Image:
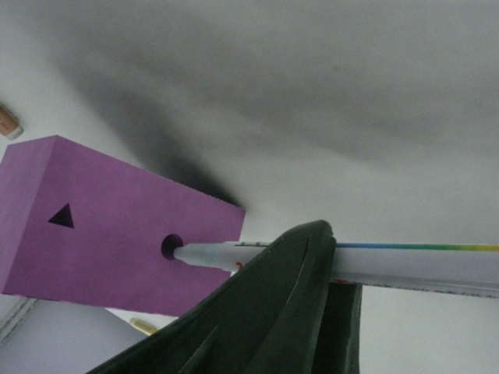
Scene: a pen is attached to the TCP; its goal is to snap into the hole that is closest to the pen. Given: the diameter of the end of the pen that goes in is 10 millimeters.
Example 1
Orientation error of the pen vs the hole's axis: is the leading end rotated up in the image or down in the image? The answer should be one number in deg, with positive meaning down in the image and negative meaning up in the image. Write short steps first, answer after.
Leading end at [172, 252]
50 mm back along its center line: [262, 258]
If it were straight, that would be at [262, 272]
The difference has a component of 14.1 px up in the image
At about 3.23 px/mm, that's 14.1 / 3.23 = 4.4 mm
Its tail end leans asin(4.4 / 50) = 5° that way, so its leading end points down in the image
Final answer: 5
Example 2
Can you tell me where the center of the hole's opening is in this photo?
[172, 247]
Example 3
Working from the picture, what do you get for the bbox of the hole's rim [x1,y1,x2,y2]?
[161, 233, 183, 260]
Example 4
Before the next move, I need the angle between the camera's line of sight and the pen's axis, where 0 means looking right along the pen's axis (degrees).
34°
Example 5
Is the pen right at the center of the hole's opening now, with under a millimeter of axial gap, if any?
Yes
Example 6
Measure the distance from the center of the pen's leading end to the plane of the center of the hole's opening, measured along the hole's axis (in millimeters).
0.4 mm
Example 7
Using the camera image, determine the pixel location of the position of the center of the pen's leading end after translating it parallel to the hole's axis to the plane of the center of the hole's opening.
[171, 252]
